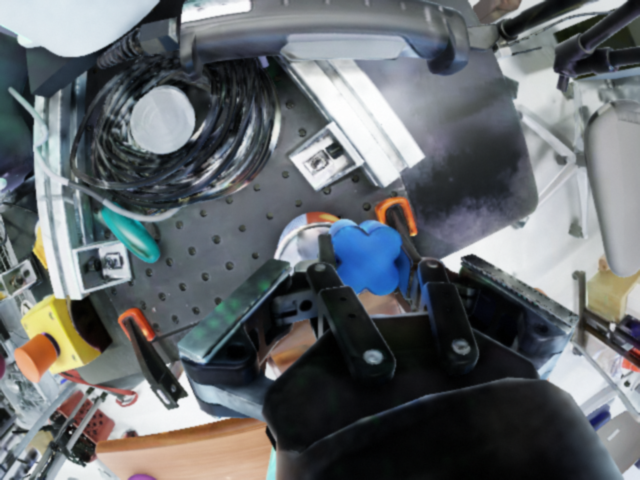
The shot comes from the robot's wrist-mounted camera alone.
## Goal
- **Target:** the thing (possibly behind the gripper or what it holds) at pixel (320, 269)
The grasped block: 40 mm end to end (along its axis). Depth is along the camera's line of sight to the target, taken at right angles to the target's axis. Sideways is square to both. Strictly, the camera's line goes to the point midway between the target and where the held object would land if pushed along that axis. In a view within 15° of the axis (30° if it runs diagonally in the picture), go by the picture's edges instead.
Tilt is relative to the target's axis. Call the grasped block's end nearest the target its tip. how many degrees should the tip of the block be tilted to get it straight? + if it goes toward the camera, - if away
+5°
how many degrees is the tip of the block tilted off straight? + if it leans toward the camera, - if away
-5°
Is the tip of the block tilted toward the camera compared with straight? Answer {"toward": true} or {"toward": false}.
{"toward": false}
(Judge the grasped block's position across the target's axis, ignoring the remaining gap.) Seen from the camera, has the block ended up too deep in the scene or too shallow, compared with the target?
Too shallow
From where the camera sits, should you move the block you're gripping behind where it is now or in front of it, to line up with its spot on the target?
Behind
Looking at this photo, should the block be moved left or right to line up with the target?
It should be moved left.
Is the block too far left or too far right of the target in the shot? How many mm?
Right, 27.2 mm
